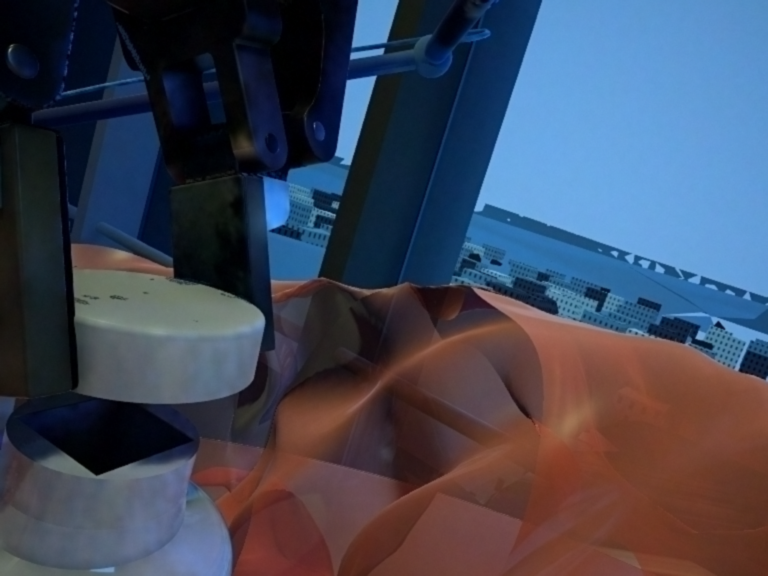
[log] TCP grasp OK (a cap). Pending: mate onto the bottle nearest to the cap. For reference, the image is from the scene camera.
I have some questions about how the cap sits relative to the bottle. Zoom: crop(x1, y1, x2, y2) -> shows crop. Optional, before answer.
crop(0, 220, 340, 560)
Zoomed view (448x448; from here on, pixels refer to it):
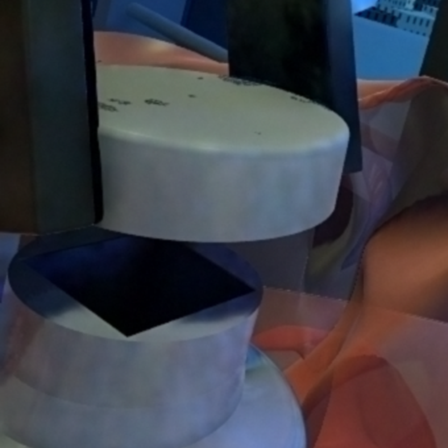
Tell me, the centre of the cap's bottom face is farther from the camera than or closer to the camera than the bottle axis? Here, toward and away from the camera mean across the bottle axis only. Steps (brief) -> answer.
Leading end at x=189, y=181, bottle at x=145, y=275
Gap along the axis ≈ 12.9 mm
Pushed straight on, it lands at x=167, y=266
Its miss has a component of 11.1 px farther from the camera
Scale that way ≈ 3.63 px/mm
Offset = 11.1 / 3.63 = 3.1 mm
Answer: Farther
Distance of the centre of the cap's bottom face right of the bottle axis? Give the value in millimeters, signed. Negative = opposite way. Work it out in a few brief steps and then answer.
Leading end at x=189, y=181, bottle at x=145, y=275
Gap along the axis ≈ 12.9 mm
Pushed straight on, it lands at x=167, y=266
Its miss has a component of 19.7 px right
Scale that way ≈ 7.93 px/mm
Offset = 19.7 / 7.93 = 2.5 mm
Answer: 2.5
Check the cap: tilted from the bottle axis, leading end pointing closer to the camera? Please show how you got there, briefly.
If it were straight, the cap would be seen about 68° from end-on
It's seen about 70° from end-on
Its back end leans 70 - 68 = 2° farther from the camera, so its leading end points closer to the camera
Answer: Yes
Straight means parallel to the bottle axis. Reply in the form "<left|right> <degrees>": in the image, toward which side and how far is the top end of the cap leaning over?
left 4
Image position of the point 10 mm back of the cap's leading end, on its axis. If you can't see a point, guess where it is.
x=201, y=111
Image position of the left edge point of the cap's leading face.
x=22, y=162
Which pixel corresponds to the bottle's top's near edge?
x=126, y=341
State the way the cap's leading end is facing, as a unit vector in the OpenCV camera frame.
[-0.23, 0.96, 0.15]
